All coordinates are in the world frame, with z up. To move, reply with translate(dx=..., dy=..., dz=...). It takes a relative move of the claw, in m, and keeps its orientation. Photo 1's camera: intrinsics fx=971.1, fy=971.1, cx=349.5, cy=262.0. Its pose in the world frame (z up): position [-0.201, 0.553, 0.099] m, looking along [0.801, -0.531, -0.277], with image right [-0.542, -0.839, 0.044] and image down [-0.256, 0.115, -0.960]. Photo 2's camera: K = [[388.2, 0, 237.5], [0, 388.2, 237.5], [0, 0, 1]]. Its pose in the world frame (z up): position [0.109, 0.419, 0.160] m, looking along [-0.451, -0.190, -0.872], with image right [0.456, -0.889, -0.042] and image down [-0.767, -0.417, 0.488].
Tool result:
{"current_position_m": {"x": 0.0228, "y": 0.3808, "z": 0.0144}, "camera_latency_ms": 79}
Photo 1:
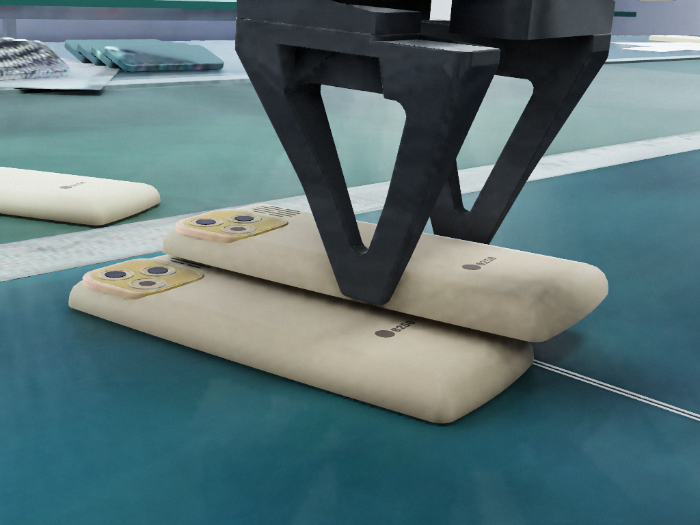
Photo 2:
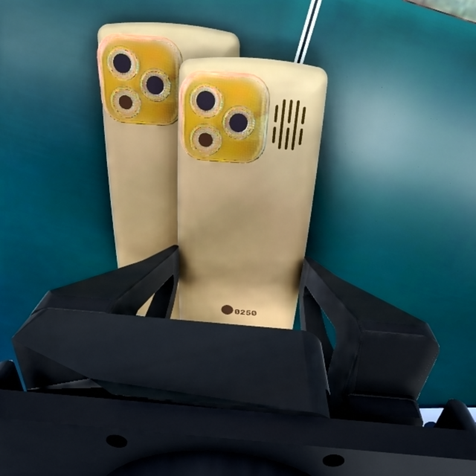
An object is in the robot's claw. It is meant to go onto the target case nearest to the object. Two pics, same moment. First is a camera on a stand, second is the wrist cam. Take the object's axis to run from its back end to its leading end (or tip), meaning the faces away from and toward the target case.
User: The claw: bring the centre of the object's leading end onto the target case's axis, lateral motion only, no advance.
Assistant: translate(dx=-0.0045, dy=0.0334, dz=0.0000)
